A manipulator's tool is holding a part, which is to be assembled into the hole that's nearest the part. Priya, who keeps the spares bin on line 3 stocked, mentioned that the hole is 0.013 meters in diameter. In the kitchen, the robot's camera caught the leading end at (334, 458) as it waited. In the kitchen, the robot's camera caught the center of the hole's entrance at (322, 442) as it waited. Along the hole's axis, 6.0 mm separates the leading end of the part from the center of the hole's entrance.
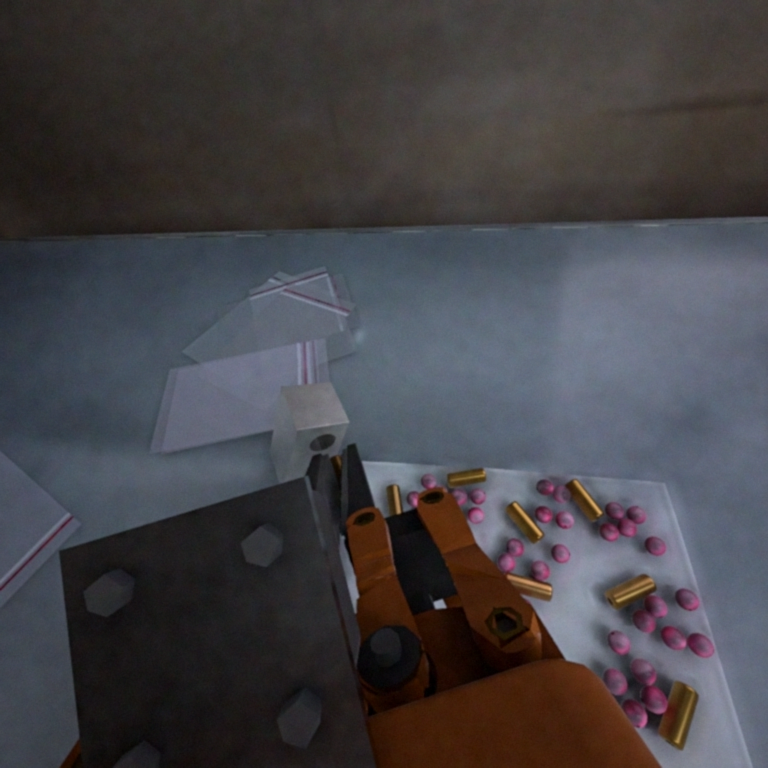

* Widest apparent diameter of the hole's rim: 28 px
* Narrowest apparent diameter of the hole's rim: 14 px
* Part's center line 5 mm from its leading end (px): (337, 467)
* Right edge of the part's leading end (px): (341, 455)
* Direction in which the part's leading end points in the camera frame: [-0.40, -0.71, 0.58]
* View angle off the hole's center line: 58°
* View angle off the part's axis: 61°
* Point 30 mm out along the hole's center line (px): (344, 497)

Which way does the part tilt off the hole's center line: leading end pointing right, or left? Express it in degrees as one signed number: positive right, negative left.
0

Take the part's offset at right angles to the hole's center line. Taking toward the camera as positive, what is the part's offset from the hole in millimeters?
-8.0 mm

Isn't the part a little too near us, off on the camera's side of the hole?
No

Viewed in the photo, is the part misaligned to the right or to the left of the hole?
Right

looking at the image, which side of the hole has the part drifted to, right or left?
right
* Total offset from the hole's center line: 8.3 mm
